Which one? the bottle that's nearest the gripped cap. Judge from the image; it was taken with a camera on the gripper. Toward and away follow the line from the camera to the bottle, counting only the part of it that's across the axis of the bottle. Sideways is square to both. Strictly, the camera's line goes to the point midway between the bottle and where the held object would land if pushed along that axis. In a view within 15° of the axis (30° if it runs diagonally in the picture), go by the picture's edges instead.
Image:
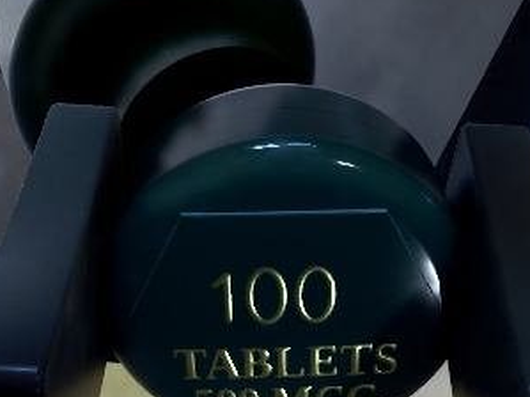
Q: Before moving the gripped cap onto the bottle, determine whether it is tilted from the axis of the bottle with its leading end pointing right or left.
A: right
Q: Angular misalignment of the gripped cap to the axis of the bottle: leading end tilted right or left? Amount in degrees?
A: right, 18.2 deg
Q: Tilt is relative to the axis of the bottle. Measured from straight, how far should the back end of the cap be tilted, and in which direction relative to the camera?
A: 10.5°, away from the camera
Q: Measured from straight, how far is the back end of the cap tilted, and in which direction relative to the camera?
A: 10.5°, toward the camera
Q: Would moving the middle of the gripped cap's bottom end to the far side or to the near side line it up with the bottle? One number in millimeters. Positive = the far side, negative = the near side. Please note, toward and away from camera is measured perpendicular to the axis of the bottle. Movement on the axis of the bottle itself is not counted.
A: -0.6
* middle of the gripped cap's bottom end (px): [282, 232]
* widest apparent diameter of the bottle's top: 221 px
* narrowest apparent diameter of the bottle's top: 186 px
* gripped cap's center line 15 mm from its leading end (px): [285, 312]
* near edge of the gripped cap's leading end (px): [198, 100]
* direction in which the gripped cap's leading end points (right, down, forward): [-0.03, -0.53, 0.85]
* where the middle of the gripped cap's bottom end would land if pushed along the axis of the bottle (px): [225, 154]
